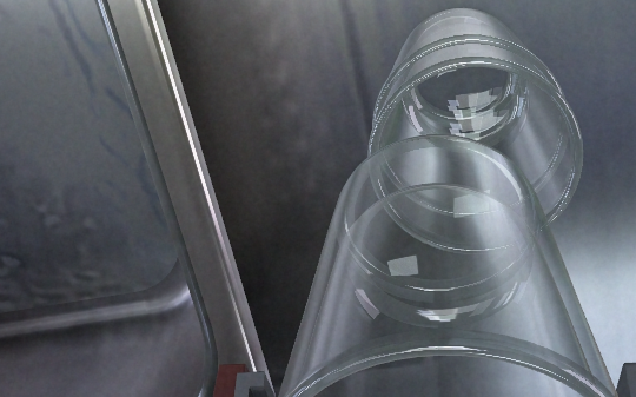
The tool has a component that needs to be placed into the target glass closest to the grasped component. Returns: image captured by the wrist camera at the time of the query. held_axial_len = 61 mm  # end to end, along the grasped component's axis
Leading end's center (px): (436, 215)
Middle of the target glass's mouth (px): (474, 161)
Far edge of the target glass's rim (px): (482, 248)
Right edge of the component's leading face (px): (537, 208)
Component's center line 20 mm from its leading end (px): (439, 284)
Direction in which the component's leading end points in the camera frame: [0.06, -0.51, 0.86]
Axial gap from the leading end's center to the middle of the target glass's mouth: 0.0364 m
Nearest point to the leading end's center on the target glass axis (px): (485, 233)
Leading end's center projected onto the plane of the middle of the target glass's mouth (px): (434, 146)
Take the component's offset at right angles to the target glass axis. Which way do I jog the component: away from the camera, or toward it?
away
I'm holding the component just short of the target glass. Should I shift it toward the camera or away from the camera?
I should shift it away from the camera.
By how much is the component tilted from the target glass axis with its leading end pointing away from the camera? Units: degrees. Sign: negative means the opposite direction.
-10
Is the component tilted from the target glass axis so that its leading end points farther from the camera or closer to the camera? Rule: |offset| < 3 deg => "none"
Closer
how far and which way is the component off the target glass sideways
9.4 mm left
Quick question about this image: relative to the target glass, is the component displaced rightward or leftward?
It's displaced leftward.
